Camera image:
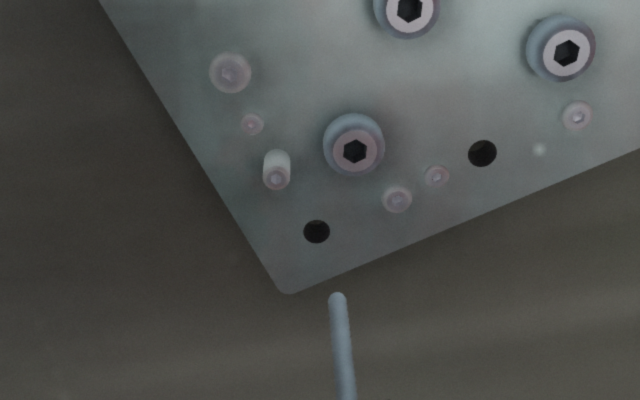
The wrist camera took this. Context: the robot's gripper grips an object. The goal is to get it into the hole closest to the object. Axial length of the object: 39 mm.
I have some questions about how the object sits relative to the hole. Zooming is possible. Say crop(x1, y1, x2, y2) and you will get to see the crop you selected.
crop(130, 50, 480, 400)
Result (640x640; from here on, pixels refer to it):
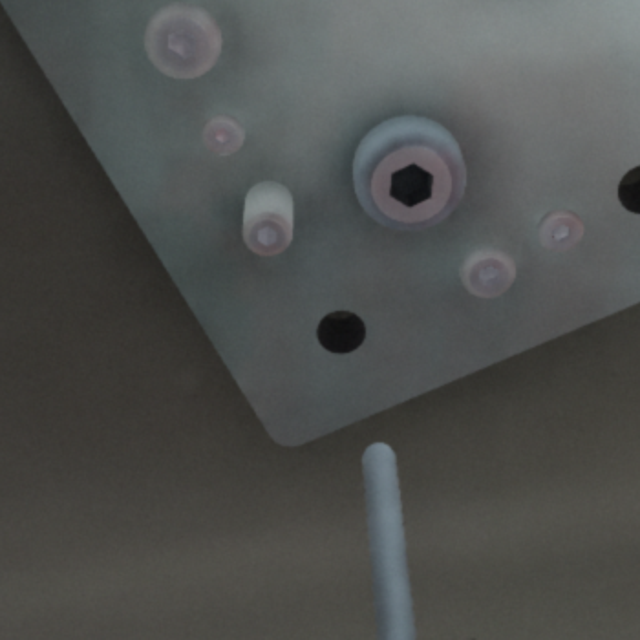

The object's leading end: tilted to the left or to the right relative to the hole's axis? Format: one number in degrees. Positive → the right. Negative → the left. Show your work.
Leading end at (378, 454)
20 mm back along its center line: (391, 589)
If it were straight, that would be at (391, 586)
The difference has a component of 0.6 px to the right
At about 11.63 px/mm, that's 0.6 / 11.63 = 0.1 mm
Its tail end leans asin(0.1 / 20) = 0° that way
Final answer: 0

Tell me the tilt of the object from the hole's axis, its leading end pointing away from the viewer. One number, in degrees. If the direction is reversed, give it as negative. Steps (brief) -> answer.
If it were straight, the object would be seen about 34° from end-on
It's seen about 35° from end-on
Its tail end leans 35 - 34 = 1° away from the viewer, so its leading end points toward the viewer
Final answer: -1

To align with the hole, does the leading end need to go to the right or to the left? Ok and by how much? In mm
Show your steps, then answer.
Leading end at (378, 454), hole at (341, 332)
Gap along the axis ≈ 30.3 mm
Pushed straight in, it lands at (364, 313)
Its miss has a component of 25.1 px to the right
Scale that way ≈ 8.26 px/mm
Offset = 25.1 / 8.26 = 3.0 mm
Final answer: left, 3.0 mm

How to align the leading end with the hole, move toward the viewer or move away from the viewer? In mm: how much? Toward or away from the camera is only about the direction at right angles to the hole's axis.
away, 2.4 mm

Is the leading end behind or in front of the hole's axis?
in front

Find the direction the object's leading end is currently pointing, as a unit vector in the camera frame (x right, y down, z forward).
[-0.04, -0.46, 0.89]
